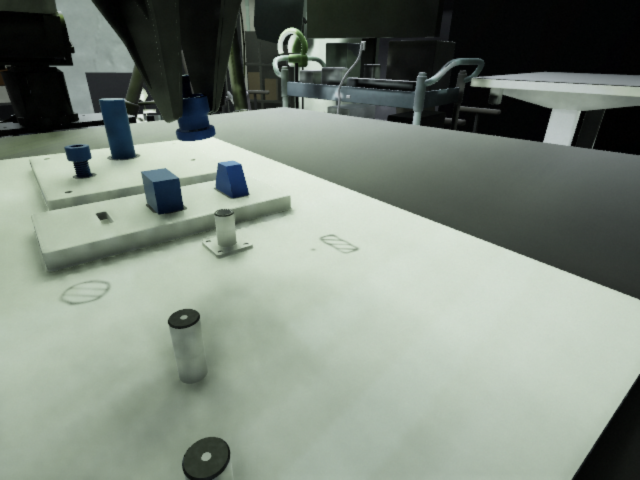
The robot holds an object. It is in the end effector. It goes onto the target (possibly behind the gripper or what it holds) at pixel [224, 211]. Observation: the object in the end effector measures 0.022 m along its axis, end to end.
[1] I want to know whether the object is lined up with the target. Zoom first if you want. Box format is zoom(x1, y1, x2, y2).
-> zoom(110, 30, 310, 230)
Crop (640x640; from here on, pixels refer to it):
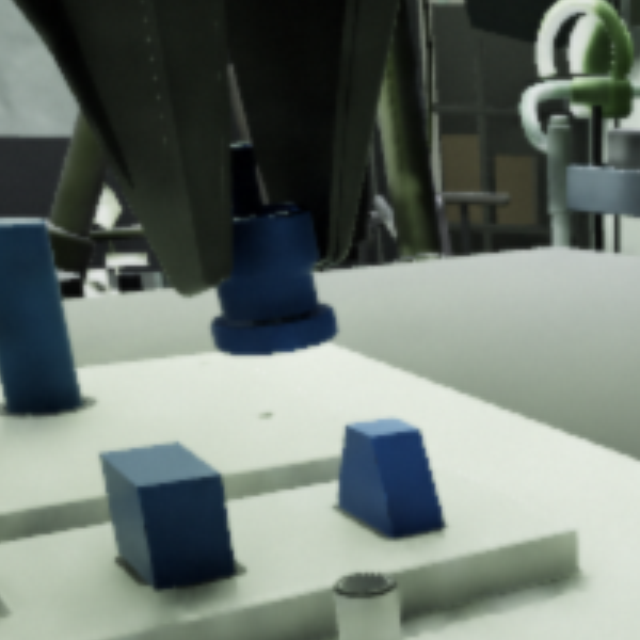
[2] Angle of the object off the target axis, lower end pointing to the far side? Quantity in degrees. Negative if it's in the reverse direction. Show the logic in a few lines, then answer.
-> If it were straight, the object would be seen about 79° from end-on
It's seen about 78° from end-on
Its top leans 79 - 78 = 1° to the near side, so its lower end points to the far side
Answer: 1
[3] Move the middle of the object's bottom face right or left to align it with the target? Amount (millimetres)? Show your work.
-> Lower end at (278, 341), target at (364, 582)
Gap along the axis ≈ 32.6 mm
Pushed straight on, it lands at (308, 590)
Its miss has a component of 56.6 px left
Scale that way ≈ 7.68 px/mm
Offset = 56.6 / 7.68 = 7.4 mm
Answer: 7.4 mm right
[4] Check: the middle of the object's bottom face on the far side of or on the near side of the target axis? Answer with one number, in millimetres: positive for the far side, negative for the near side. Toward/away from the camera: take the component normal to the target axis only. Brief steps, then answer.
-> Lower end at (278, 341), target at (364, 582)
Gap along the axis ≈ 32.6 mm
Pushed straight on, it lands at (308, 590)
Its miss has a component of 3.3 px to the near side
Scale that way ≈ 2.72 px/mm
Offset = 3.3 / 2.72 = 1.2 mm
Answer: -1.2
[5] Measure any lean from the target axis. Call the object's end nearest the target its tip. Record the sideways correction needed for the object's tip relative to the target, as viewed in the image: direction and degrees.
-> Left, 5°
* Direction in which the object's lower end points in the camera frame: [0.06, 0.88, 0.48]
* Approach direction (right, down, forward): [-0.02, 0.90, 0.44]
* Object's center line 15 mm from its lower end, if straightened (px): (261, 210)
